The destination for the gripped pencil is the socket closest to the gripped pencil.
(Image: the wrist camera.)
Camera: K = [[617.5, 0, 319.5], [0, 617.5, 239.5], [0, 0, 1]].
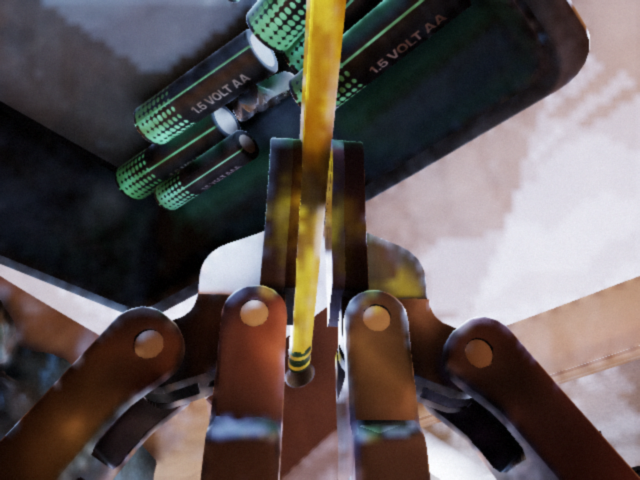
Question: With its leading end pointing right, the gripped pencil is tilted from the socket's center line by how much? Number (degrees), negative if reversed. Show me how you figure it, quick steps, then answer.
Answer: Leading end at (299, 365)
50 mm back along its center line: (306, 277)
If it were straight, that would be at (305, 271)
The difference has a component of 1.2 px right
At about 3.5 px/mm, that's 1.2 / 3.5 = 0.3 mm
Its back end leans asin(0.3 / 50) = 0° that way
Answer: 0
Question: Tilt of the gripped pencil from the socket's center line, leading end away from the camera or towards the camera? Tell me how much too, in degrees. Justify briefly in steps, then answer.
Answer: Leading end at (299, 365)
50 mm back along its center line: (306, 277)
If it were straight, that would be at (305, 271)
The difference has a component of 6.0 px towards the camera
At about 2.67 px/mm, that's 6.0 / 2.67 = 2.2 mm
Its back end leans asin(2.2 / 50) = 3° that way, so its leading end points away from the camera
Answer: Away, 3 degrees
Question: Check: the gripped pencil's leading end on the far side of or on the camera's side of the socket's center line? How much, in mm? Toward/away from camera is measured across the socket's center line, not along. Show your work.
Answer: Leading end at (299, 365), socket at (299, 374)
Gap along the axis ≈ 8.7 mm
Pushed straight in, it lands at (299, 379)
Its miss has a component of 4.6 px towards the camera
Scale that way ≈ 2.46 px/mm
Offset = 4.6 / 2.46 = 1.9 mm
Answer: Camera's side, 1.9 mm
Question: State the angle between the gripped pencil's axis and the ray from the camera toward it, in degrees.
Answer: 30 degrees
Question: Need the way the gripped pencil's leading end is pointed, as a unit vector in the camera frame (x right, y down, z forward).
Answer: [-0.06, 0.66, 0.75]
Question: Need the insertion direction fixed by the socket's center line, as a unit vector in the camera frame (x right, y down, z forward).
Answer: [-0.06, 0.69, 0.72]
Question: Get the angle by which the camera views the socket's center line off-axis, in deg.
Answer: 31 degrees
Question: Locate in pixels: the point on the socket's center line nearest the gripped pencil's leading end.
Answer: (300, 361)
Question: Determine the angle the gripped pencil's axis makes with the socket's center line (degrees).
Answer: 3 degrees
